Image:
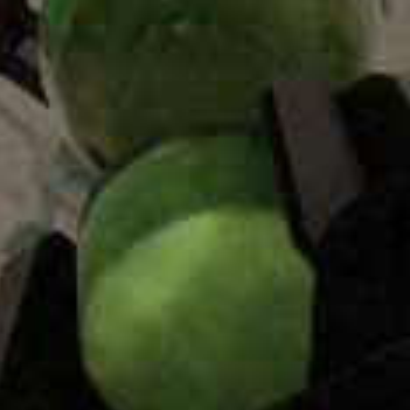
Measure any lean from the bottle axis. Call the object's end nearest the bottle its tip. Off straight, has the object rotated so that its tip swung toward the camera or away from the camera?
Toward the camera

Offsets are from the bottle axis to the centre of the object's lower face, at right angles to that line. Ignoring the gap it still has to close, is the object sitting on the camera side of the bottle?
No

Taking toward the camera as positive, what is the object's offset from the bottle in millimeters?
-2.6 mm

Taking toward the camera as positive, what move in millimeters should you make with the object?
2.6 mm

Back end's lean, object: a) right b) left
a
